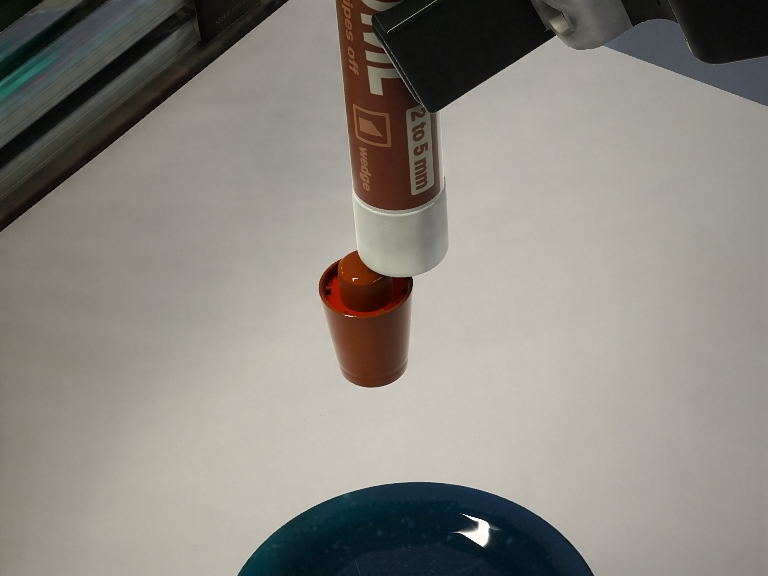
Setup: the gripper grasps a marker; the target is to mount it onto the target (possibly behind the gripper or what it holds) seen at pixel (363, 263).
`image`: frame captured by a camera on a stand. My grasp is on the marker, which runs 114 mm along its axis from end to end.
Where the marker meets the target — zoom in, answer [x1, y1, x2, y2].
[300, 70, 520, 290]
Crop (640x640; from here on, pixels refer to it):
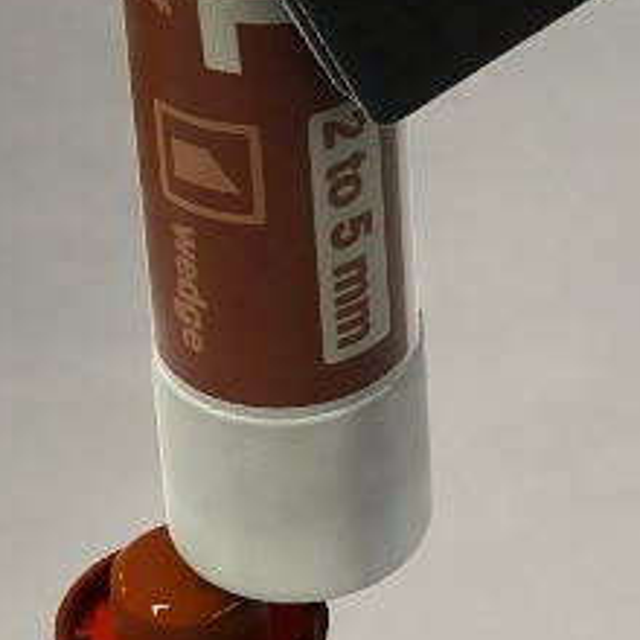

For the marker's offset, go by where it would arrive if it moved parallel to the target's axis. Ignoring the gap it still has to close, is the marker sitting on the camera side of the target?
No

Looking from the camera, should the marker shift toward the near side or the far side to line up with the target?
Near side

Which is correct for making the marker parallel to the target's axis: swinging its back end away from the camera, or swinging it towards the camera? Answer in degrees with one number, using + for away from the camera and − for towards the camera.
1

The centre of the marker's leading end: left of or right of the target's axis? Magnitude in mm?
right, 8.1 mm

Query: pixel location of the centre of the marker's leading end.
(300, 513)

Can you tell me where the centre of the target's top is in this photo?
(185, 564)

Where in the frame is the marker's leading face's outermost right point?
(433, 501)

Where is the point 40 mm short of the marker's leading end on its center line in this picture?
(265, 48)

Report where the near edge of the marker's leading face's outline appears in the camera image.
(310, 605)

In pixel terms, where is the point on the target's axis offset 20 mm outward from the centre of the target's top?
(160, 340)

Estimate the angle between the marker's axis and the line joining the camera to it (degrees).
47°

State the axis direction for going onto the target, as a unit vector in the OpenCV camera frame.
[0.07, 0.72, 0.69]

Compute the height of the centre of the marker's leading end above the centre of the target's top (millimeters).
1.4 mm

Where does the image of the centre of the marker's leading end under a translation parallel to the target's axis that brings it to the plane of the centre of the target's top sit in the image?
(301, 528)

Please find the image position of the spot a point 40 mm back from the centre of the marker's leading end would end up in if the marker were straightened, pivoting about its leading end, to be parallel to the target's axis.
(258, 44)

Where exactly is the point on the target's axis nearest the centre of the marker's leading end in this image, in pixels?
(183, 549)

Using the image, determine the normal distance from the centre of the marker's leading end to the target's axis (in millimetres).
8.5 mm
